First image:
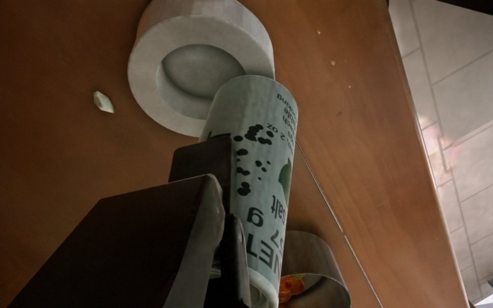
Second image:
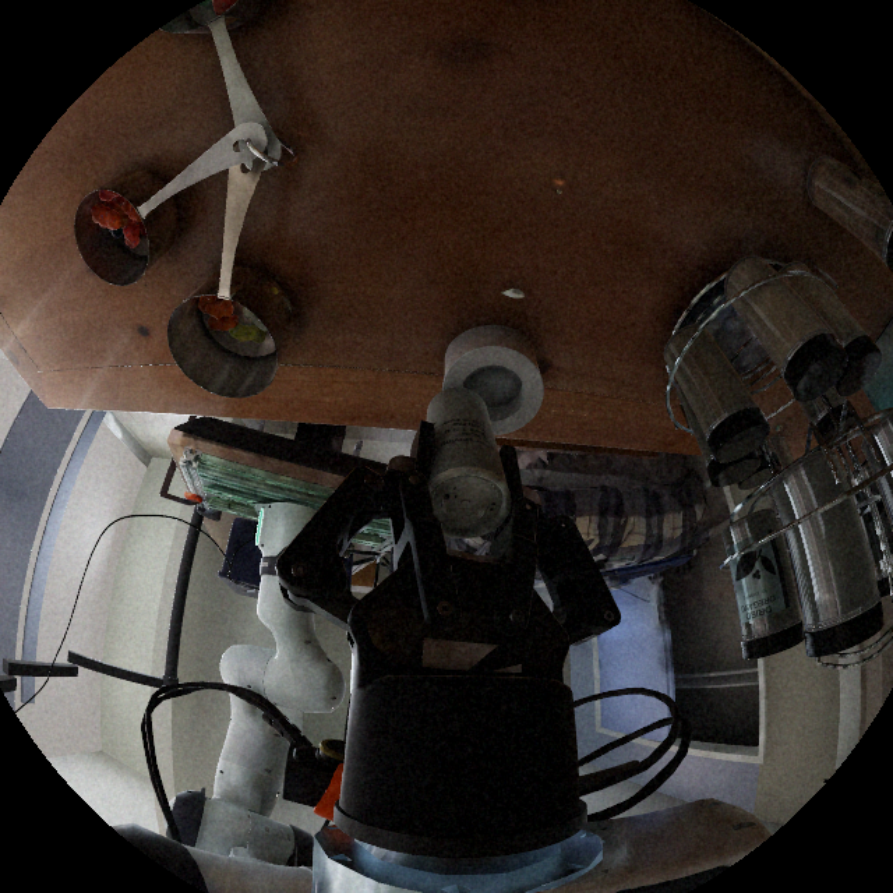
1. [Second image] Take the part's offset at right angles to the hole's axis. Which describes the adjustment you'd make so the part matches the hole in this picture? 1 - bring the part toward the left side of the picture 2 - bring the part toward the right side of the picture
2
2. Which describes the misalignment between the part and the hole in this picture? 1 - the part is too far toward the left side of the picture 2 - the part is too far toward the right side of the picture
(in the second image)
1
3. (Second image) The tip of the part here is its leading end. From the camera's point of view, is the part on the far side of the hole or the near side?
The far side
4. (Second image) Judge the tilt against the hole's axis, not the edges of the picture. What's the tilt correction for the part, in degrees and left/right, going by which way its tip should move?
6° right
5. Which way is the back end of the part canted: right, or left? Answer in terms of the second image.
It's canted right.
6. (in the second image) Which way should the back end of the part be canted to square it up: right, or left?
It should be canted left.
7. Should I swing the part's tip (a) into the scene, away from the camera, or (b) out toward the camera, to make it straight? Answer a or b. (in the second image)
b
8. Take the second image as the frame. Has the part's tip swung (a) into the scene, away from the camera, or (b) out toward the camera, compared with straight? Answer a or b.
a
